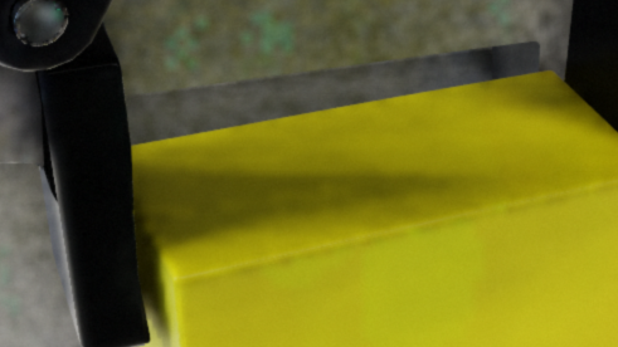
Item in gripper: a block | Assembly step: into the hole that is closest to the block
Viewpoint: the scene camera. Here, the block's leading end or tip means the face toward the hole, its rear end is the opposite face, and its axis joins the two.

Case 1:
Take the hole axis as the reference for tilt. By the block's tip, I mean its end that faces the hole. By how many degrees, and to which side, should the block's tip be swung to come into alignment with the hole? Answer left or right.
2 degrees, right
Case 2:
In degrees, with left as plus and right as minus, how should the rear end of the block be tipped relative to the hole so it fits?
+2°
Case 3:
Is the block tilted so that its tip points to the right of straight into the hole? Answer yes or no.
no
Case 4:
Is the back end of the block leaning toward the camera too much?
No
